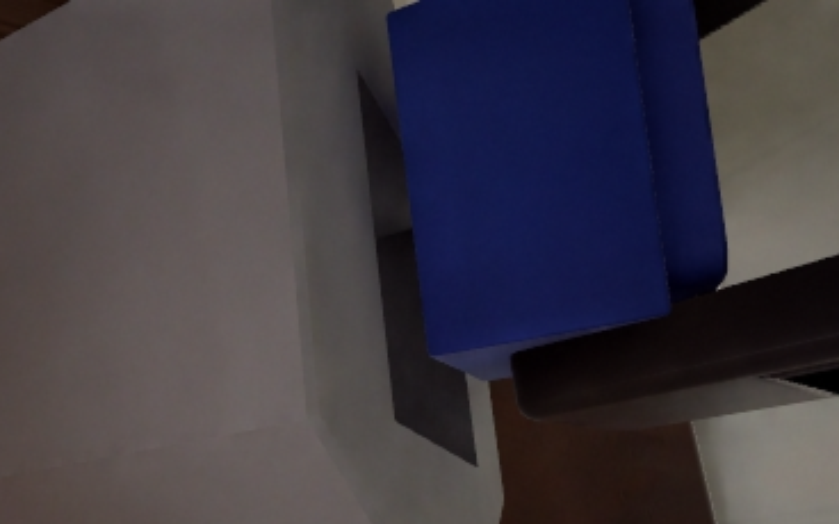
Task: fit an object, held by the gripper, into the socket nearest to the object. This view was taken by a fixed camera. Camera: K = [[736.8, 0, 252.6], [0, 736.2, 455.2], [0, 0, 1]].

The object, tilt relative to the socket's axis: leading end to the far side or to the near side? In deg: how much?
1° to the near side

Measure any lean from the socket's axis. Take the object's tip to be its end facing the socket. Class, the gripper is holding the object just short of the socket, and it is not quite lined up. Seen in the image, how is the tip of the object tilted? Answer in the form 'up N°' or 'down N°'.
up 2°

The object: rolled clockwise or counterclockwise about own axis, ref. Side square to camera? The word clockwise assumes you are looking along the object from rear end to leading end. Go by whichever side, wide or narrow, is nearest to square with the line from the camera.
Clockwise

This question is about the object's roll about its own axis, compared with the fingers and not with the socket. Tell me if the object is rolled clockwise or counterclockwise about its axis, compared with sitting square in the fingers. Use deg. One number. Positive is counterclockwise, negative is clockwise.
7

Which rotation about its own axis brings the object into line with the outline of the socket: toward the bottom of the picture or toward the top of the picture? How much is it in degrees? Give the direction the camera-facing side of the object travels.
9° up
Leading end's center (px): (441, 228)
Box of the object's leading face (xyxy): [384, 11, 481, 382]
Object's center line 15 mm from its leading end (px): (591, 191)
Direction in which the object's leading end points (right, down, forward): [-0.90, 0.12, 0.43]
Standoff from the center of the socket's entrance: 3 mm
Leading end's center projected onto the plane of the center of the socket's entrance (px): (416, 235)
